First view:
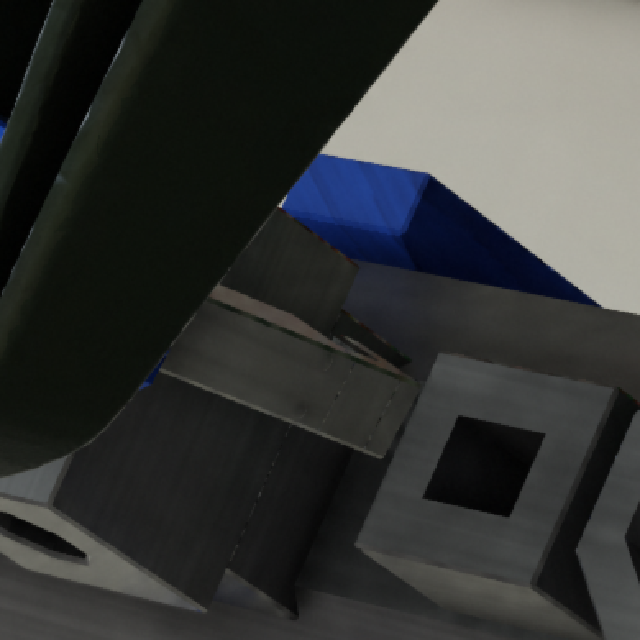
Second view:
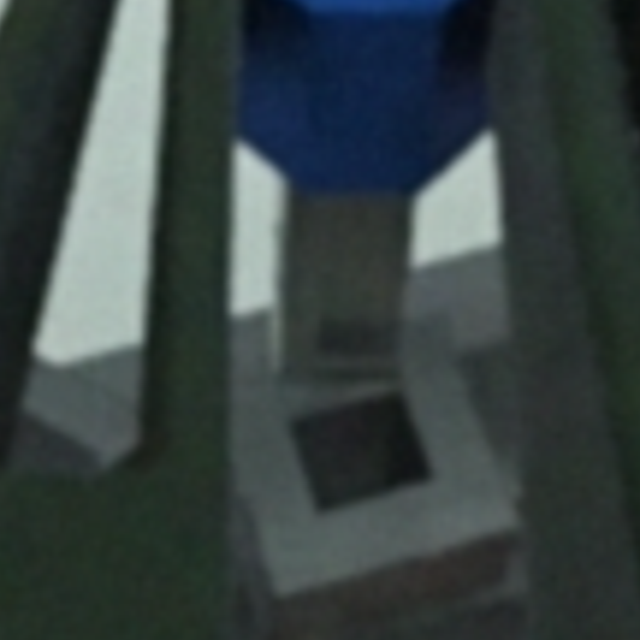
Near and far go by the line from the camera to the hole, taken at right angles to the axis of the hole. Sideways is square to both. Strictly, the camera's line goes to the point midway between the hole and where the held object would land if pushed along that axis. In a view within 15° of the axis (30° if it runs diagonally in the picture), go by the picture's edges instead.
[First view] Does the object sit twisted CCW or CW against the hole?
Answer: It sits twisted 16° CW.

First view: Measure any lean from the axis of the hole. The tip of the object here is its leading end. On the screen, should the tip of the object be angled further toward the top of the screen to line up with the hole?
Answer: No

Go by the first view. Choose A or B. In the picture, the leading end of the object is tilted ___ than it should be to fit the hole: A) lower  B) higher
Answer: B

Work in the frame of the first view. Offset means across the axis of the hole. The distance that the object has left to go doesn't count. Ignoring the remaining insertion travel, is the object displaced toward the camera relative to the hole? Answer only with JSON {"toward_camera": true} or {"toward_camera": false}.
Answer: {"toward_camera": true}

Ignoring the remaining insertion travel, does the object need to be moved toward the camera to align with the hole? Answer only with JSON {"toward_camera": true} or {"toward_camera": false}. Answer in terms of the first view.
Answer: {"toward_camera": false}

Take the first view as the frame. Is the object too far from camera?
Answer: No

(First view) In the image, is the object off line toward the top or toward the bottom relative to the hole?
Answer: Toward the bottom

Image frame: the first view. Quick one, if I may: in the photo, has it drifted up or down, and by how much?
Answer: Down, 1 mm
